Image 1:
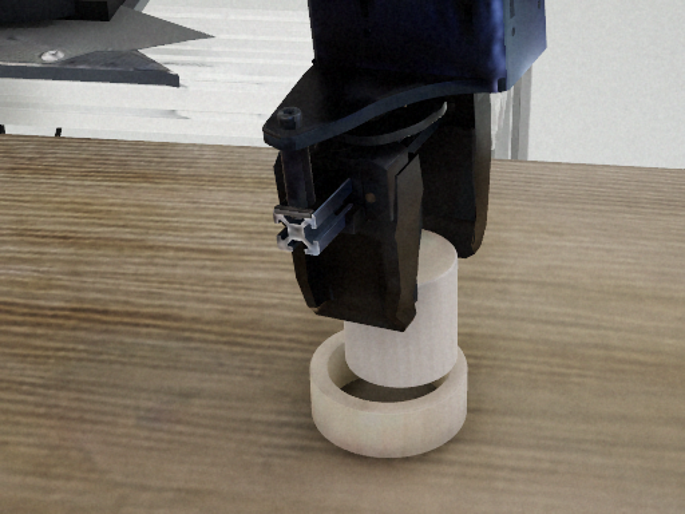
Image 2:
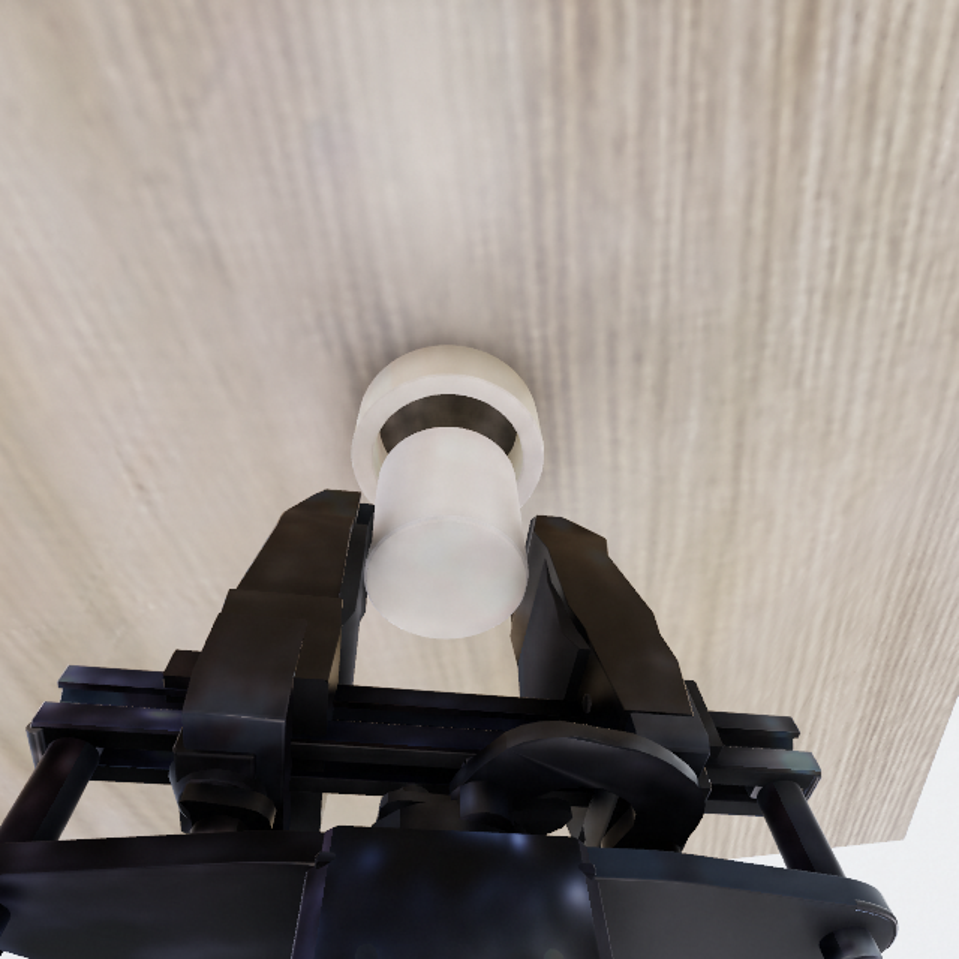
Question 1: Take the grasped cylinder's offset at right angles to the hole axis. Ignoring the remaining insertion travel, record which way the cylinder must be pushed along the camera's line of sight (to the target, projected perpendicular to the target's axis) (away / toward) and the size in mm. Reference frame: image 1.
Away, 1.2 mm
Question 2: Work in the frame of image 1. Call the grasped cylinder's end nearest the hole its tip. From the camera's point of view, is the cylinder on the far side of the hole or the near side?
The near side
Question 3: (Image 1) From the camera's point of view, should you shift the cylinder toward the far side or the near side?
The far side
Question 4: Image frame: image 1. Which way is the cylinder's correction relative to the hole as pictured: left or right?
Left
